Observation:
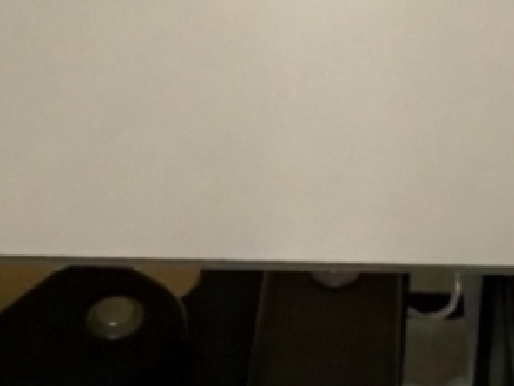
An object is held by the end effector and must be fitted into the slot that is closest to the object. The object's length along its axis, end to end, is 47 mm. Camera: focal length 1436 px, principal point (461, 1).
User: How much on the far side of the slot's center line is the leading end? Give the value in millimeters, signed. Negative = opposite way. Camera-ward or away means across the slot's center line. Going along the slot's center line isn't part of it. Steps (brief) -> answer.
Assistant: Leading end at (420, 321), slot at (420, 305)
Gap along the axis ≈ 0.5 mm
Pushed straight in, it lands at (420, 324)
Its miss has a component of 19.4 px towards the camera
Scale that way ≈ 4.58 px/mm
Offset = 19.4 / 4.58 = 4.2 mm
Final answer: -4.2

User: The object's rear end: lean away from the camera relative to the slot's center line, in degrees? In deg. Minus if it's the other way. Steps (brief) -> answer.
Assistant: Leading end at (420, 321)
10 mm back along its center line: (425, 246)
If it were straight, that would be at (425, 251)
The difference has a component of 5.7 px away from the camera
At about 4.36 px/mm, that's 5.7 / 4.36 = 1.3 mm
Its rear end leans asin(1.3 / 10) = 7° that way, so its leading end points towards the camera
Final answer: 7
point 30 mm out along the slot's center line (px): (436, 90)
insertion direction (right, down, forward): [-0.07, 0.93, 0.37]
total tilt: 8°
